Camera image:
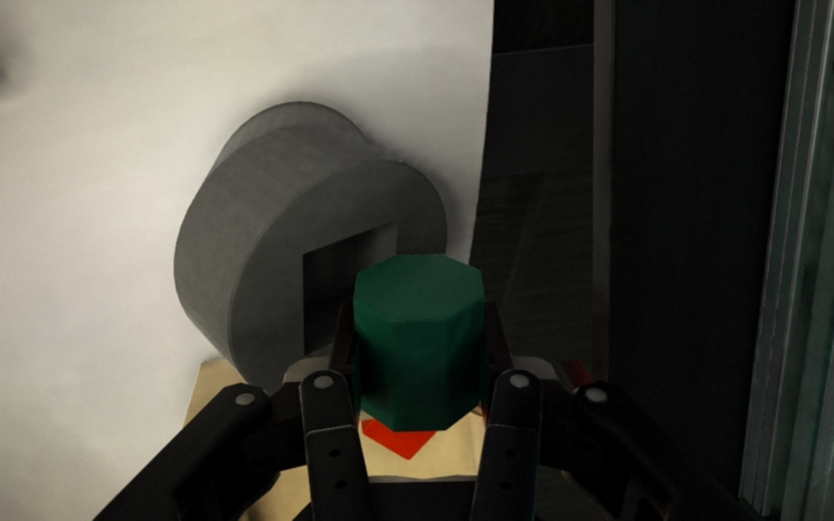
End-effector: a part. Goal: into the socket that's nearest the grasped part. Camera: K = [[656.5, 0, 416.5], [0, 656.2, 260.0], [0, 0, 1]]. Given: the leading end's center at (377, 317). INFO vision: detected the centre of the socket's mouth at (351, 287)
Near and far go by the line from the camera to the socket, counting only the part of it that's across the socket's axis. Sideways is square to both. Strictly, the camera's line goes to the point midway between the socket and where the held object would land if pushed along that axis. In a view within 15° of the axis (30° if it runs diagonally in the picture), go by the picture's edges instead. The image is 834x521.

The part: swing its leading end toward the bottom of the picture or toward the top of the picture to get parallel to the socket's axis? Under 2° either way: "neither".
Up

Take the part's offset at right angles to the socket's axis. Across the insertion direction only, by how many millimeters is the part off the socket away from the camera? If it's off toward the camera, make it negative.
-3.5 mm

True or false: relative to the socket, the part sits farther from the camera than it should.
False

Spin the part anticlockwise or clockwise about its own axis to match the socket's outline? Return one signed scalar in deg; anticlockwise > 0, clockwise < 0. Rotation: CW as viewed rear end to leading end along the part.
-1
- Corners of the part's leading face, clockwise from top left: (352, 273), (397, 252), (399, 355), (359, 379)
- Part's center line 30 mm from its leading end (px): (446, 355)
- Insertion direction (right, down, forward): [-0.66, -0.44, 0.61]
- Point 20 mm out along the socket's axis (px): (388, 315)
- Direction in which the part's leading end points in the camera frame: [-0.71, -0.32, 0.62]
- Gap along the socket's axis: 19.7 mm
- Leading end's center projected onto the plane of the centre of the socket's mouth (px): (341, 288)
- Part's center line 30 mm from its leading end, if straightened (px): (441, 367)
